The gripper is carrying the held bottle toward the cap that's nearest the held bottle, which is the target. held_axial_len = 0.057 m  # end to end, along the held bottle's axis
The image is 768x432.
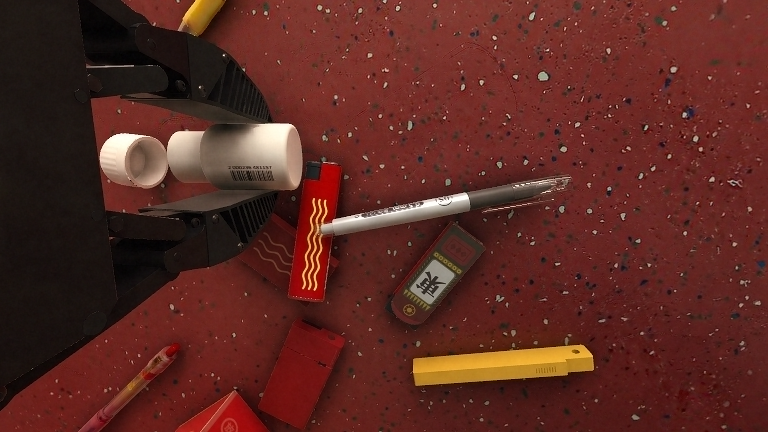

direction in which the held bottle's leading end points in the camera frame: [-1.00, 0.00, -0.01]
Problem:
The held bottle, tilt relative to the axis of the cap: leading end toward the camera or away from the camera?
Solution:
toward
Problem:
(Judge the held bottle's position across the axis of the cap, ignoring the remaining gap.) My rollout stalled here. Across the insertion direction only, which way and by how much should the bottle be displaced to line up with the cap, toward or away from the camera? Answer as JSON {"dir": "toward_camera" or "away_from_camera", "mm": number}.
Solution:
{"dir": "away_from_camera", "mm": 16}
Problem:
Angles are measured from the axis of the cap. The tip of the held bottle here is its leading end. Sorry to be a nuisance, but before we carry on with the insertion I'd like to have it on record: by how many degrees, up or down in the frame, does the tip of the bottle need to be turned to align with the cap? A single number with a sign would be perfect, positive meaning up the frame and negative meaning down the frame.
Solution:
+8°
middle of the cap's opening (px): [148, 162]
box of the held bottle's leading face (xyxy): [167, 131, 198, 182]
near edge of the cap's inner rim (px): [127, 160]
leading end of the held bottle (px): [184, 157]
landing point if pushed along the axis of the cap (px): [123, 148]
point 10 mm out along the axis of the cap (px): [164, 165]
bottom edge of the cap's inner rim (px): [146, 185]
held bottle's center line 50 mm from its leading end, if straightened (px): [276, 170]
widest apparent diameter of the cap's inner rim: 46 px
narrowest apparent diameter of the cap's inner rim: 39 px
